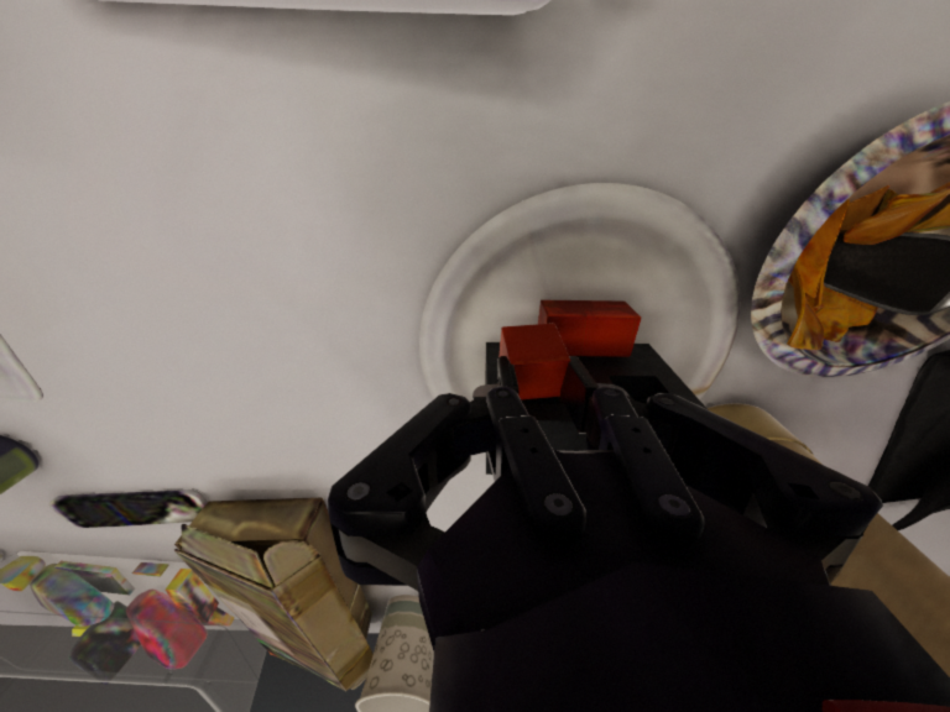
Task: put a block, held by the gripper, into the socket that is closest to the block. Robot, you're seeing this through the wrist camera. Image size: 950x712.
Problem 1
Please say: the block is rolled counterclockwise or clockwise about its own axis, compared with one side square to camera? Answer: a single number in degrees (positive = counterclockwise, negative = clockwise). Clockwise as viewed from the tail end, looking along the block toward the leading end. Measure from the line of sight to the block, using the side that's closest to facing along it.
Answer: 21

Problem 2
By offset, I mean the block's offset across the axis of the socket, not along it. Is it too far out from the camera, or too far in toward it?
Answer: Too far in toward the camera, 8.8 mm.

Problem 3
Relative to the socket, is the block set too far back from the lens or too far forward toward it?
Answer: Too far forward toward the lens, 8.8 mm.

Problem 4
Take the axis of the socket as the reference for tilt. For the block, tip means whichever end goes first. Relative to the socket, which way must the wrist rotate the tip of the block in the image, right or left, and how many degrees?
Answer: Right, 3 degrees

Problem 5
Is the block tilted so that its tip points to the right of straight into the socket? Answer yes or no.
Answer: no

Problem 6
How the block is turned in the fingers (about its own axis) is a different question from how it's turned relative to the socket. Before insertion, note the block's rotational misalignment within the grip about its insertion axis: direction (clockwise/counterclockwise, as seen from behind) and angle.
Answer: Counterclockwise, 7°

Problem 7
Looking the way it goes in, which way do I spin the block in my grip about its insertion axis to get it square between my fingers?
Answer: Clockwise

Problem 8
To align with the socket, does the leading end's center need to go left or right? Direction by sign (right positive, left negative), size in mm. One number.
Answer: 7.4

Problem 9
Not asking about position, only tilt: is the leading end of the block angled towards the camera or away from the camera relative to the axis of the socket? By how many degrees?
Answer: away, 15°

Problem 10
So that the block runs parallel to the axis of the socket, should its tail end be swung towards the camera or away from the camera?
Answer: away

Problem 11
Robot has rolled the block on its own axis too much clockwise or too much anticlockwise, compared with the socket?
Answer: anticlockwise

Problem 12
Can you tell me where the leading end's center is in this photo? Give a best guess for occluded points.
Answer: x=527, y=379

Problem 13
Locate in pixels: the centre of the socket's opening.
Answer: x=540, y=388

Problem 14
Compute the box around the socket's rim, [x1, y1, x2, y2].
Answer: [512, 374, 570, 404]

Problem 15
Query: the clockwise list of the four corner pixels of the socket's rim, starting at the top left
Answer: x=512, y=374, x=560, y=375, x=570, y=404, x=516, y=403

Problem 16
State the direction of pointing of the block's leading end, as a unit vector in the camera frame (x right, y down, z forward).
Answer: [0.00, 0.69, 0.72]

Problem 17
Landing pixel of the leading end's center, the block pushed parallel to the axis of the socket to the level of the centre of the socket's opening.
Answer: x=526, y=395

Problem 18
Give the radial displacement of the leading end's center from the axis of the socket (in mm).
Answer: 11.5 mm
